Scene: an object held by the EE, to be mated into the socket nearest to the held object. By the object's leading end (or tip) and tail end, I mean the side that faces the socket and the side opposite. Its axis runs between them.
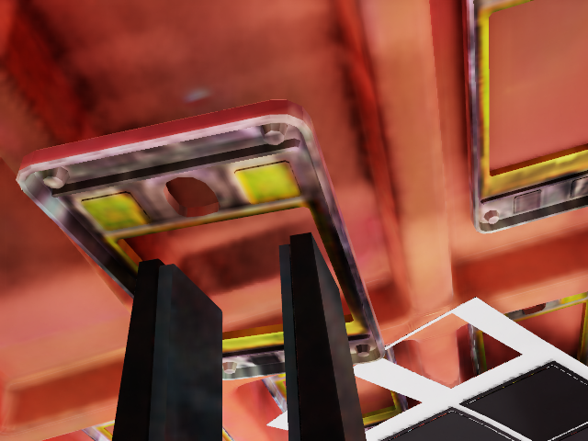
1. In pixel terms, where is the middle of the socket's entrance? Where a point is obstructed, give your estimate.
[257, 210]

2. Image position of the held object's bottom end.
[245, 272]

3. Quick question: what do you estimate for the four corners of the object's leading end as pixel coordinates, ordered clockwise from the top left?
[9, 150], [302, 86], [385, 344], [217, 366]

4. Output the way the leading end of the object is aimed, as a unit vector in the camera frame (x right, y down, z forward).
[-0.03, -0.81, 0.59]

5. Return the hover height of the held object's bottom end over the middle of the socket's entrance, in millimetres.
16.0 mm

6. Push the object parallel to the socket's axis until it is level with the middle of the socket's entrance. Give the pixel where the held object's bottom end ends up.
[239, 219]

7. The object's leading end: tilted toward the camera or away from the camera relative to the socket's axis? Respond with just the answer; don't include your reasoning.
Toward

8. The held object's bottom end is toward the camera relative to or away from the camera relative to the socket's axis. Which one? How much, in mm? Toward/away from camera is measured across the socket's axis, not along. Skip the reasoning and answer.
Away, 2.3 mm

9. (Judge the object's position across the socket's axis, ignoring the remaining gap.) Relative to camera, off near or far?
Far

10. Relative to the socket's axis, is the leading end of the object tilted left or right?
Right

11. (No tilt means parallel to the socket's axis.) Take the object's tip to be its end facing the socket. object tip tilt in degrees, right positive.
7
